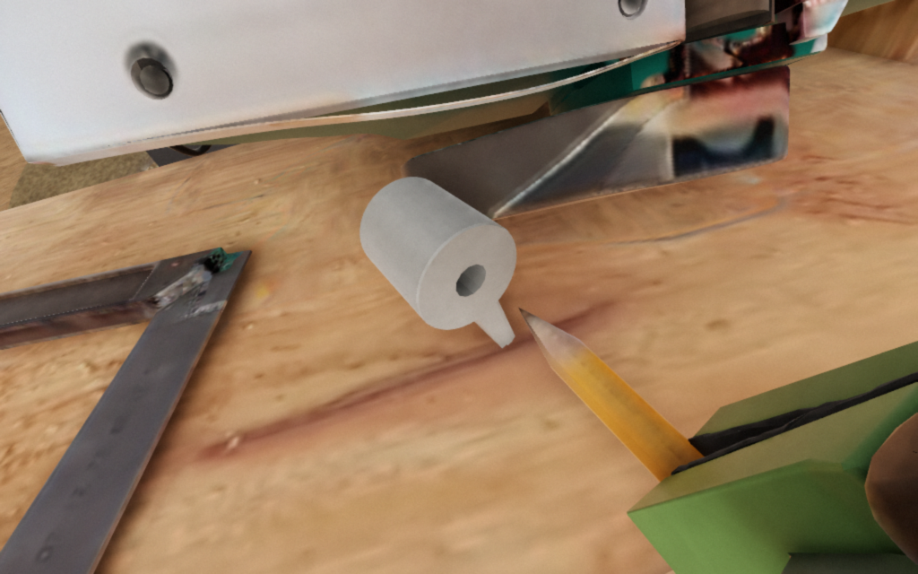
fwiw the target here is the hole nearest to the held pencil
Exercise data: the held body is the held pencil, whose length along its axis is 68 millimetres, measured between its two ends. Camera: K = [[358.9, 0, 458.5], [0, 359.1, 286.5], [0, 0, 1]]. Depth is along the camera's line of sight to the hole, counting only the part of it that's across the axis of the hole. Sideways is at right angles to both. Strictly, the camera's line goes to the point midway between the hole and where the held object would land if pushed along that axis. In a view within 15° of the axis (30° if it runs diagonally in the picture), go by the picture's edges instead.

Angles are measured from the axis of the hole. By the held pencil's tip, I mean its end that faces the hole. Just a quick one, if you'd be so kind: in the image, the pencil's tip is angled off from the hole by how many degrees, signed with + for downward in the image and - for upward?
-5°
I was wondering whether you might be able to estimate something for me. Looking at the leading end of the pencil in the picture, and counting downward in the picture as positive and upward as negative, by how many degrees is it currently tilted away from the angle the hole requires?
-5°
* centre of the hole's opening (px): (471, 280)
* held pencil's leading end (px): (518, 307)
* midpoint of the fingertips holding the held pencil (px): (766, 556)
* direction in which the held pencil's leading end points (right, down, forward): [-0.53, -0.59, 0.61]
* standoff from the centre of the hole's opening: 1.43 cm
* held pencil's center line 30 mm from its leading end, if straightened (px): (652, 417)
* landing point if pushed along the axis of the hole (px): (476, 272)
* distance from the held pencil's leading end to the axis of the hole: 0.22 cm
